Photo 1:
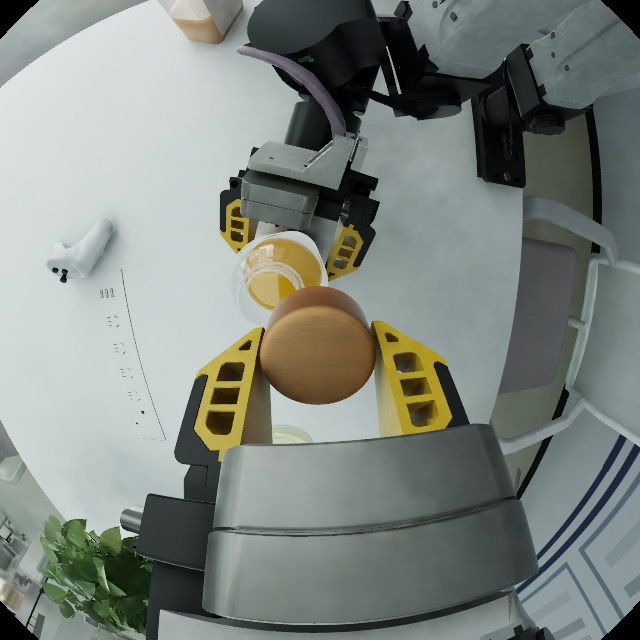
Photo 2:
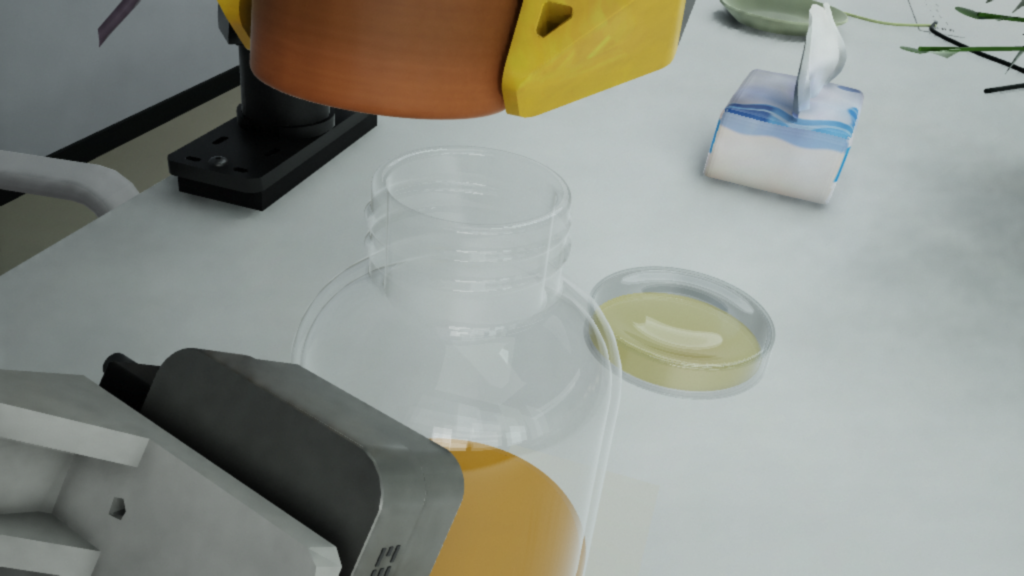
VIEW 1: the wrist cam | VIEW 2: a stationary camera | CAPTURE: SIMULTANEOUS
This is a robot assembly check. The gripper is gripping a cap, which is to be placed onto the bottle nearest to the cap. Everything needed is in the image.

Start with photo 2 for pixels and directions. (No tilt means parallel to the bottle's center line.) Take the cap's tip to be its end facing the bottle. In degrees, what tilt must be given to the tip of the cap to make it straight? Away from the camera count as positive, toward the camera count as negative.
+7°
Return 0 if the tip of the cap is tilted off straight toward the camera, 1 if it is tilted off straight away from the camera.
0
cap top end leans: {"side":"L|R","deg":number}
{"side":"R","deg":4}
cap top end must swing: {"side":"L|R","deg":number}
{"side":"L","deg":4}
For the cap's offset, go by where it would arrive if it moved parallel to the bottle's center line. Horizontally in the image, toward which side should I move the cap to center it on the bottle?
The right.
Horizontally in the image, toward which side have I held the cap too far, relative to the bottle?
The left.
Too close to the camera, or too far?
Too far.
